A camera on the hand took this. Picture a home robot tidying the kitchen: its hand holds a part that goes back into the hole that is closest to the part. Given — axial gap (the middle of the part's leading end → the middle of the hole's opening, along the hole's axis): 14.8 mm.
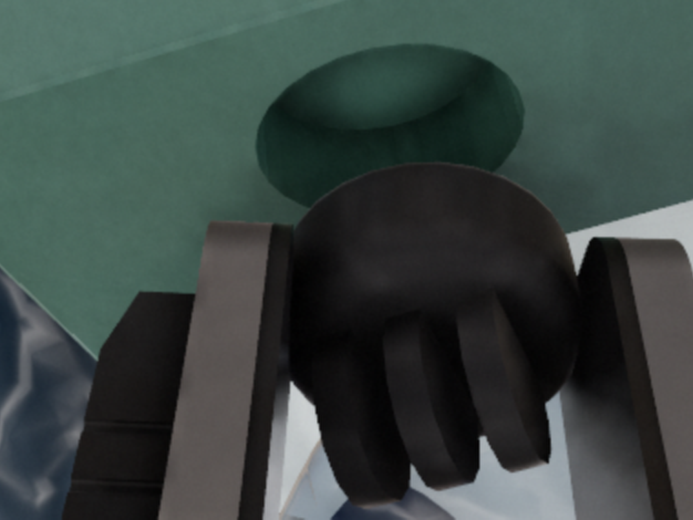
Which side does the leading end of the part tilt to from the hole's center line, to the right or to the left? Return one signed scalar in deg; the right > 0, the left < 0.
+6
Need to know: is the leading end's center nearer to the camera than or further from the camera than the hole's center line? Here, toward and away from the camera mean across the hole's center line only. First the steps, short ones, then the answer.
Leading end at (426, 269), hole at (391, 137)
Gap along the axis ≈ 14.8 mm
Pushed straight in, it lands at (401, 144)
Its miss has a component of 8.8 px further from the camera
Scale that way ≈ 5.96 px/mm
Offset = 8.8 / 5.96 = 1.5 mm
Answer: further
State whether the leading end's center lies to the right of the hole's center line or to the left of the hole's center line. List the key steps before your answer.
Leading end at (426, 269), hole at (391, 137)
Gap along the axis ≈ 14.8 mm
Pushed straight in, it lands at (401, 144)
Its miss has a component of 8.7 px to the right
Scale that way ≈ 9.73 px/mm
Offset = 8.7 / 9.73 = 0.9 mm
Answer: right
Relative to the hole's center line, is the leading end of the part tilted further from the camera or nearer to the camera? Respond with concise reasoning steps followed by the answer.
If it were straight, the part would be seen about 60° from end-on
It's seen about 46° from end-on
Its tail end leans 60 - 46 = 14° nearer to the camera, so its leading end points further from the camera
Answer: further
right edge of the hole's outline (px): (524, 111)
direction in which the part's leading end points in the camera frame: [0.00, -0.52, 0.86]
